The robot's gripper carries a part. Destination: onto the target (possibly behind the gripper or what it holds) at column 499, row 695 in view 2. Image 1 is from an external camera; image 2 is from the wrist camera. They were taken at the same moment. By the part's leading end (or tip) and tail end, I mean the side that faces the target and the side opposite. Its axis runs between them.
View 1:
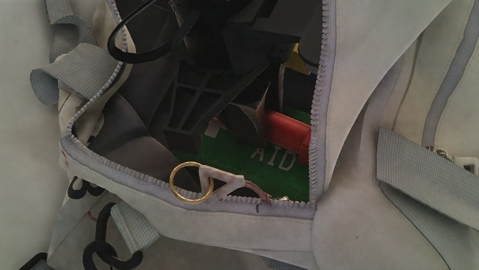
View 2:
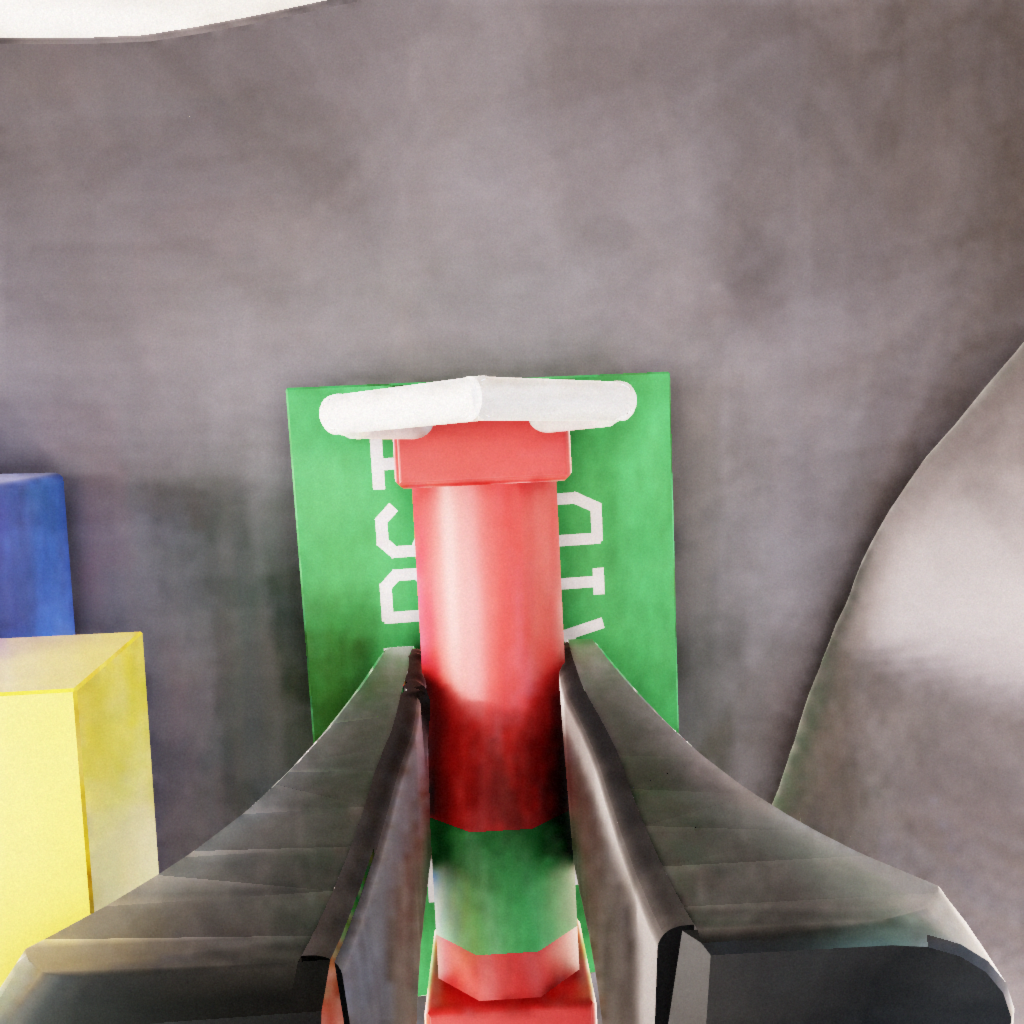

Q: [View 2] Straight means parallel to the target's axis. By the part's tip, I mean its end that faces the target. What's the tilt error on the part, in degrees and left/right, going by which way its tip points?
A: 4.5° right
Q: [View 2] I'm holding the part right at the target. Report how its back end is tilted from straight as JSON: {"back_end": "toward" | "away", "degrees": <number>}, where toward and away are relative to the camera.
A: {"back_end": "toward", "degrees": 6.0}
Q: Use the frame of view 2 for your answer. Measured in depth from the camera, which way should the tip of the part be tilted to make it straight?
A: Toward the camera
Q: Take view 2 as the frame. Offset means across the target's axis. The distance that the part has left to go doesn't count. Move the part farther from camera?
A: Yes
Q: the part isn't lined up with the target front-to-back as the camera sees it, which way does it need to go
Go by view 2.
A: back, away from the camera
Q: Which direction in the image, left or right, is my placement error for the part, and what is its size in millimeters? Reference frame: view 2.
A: Left, 0.9 mm
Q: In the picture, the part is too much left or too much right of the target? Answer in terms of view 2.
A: Too much left
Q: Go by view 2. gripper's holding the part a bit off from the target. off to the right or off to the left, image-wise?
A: to the left
